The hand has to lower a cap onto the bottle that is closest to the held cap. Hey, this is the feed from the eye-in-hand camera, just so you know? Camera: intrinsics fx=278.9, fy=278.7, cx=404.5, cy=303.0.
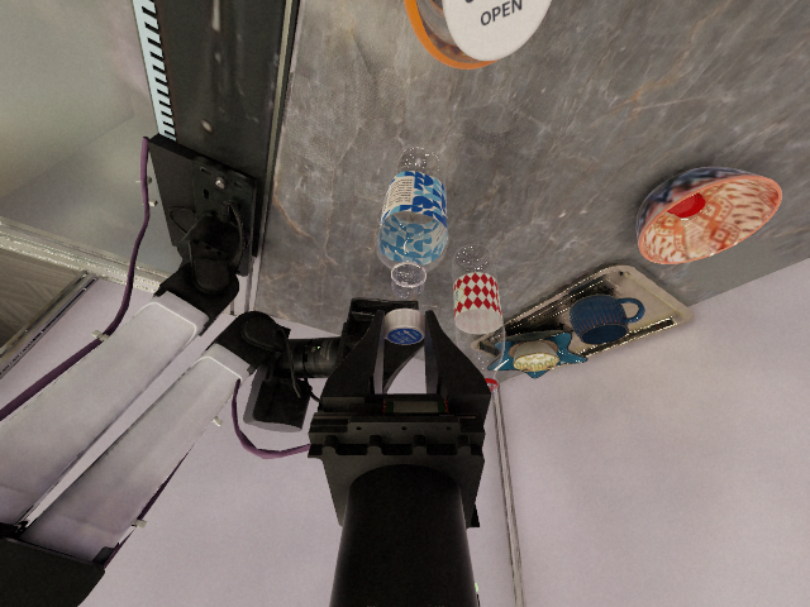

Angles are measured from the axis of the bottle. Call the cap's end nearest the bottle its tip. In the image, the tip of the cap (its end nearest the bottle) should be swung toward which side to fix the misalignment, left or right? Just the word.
right
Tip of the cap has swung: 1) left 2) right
1
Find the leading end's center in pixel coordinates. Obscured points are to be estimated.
(404, 319)
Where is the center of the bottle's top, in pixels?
(407, 290)
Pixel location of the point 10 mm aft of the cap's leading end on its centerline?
(404, 330)
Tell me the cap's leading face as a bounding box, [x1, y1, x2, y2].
[384, 308, 425, 328]
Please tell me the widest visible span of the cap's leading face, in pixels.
40 px
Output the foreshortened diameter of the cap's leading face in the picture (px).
20 px
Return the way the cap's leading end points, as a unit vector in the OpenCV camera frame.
[0.00, -0.83, 0.55]
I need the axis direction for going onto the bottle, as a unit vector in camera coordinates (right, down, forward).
[0.07, -0.80, 0.60]
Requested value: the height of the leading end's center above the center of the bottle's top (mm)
28.3 mm
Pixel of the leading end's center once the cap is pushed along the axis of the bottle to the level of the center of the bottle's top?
(407, 289)
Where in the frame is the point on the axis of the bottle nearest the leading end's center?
(404, 319)
